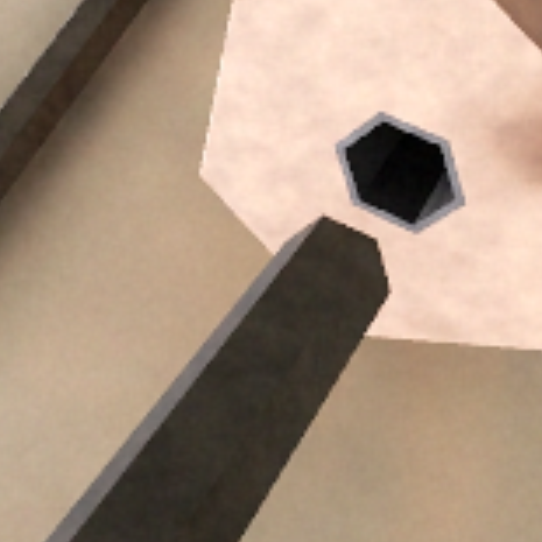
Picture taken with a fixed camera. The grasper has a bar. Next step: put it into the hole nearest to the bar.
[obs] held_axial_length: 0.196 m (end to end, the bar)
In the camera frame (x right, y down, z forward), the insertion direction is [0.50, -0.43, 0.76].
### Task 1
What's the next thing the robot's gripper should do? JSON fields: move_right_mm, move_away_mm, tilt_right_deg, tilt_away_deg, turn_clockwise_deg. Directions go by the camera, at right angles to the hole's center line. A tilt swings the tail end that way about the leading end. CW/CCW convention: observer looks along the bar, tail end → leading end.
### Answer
{"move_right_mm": 0.2, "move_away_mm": -0.1, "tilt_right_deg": 2, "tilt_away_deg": 5, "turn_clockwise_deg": 0}
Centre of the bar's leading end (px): (338, 265)
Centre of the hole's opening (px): (398, 174)
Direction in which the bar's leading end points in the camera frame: [0.49, -0.35, 0.80]
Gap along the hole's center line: 1.53 cm
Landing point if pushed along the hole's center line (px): (396, 173)
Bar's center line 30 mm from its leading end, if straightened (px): (171, 526)
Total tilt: 5°
